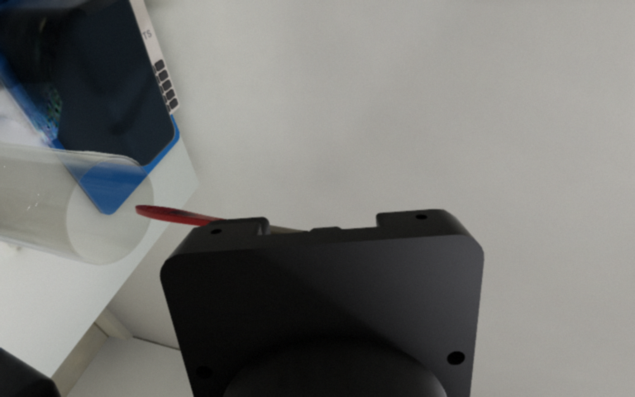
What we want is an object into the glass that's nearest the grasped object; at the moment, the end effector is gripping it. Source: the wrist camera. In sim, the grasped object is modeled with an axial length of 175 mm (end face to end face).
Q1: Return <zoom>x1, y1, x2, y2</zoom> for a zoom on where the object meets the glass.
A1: <zoom>0, 90, 230, 320</zoom>
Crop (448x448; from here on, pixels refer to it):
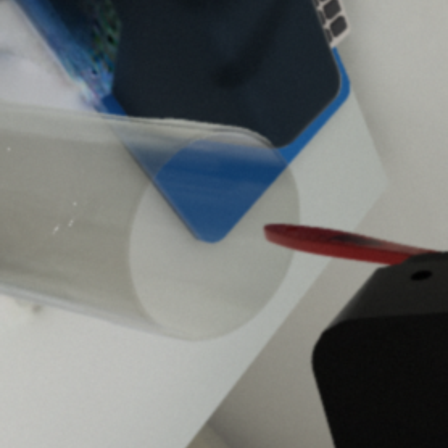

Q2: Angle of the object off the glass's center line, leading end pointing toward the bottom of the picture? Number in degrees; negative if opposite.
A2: 0

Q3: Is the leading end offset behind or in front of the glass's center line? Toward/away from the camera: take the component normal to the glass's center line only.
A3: In front

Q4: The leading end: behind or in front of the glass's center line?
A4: In front

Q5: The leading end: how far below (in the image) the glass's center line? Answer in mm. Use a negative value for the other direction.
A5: -4

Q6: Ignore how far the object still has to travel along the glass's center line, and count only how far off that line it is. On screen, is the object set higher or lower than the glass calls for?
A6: higher

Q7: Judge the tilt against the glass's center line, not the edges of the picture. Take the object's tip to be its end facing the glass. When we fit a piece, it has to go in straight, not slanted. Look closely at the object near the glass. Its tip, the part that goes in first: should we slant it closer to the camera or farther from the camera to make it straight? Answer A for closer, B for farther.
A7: A

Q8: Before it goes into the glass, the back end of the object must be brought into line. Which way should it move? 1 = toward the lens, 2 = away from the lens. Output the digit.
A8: 2
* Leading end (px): (266, 231)
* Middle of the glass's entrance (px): (226, 234)
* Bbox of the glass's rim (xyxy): [131, 133, 297, 336]
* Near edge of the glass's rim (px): (135, 218)
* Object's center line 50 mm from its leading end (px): (365, 249)
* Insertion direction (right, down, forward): [-0.96, -0.15, 0.22]
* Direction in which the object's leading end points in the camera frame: [-0.88, -0.10, 0.46]
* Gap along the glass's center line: 28 mm
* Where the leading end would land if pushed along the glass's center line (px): (202, 219)
